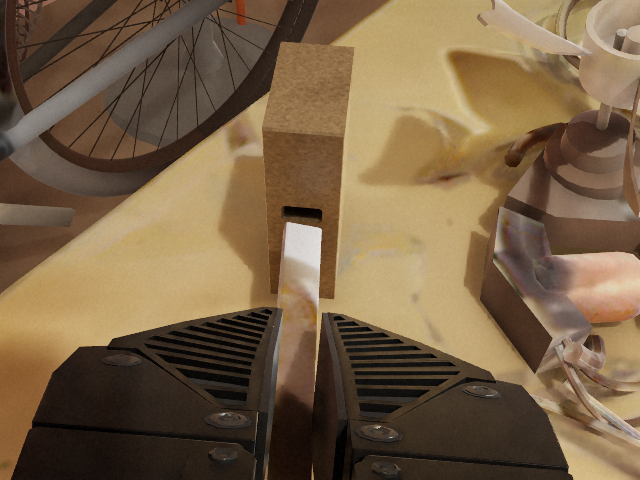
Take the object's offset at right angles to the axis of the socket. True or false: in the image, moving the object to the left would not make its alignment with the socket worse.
True

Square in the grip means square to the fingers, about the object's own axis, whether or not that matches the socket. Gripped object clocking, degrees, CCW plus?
-9°

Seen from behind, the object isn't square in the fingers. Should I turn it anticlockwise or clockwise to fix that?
anticlockwise

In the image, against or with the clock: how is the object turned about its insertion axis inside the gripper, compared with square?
with the clock

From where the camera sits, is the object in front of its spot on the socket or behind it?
in front

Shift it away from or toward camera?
Away

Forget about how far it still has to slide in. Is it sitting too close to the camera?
Yes

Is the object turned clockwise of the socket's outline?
Yes.

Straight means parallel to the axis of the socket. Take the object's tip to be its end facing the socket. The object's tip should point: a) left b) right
b

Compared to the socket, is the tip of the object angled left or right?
Left.

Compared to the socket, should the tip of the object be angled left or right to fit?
Right.

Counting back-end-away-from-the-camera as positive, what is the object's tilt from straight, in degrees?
2 degrees

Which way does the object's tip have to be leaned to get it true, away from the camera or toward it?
Away

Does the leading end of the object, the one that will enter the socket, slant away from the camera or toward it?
toward
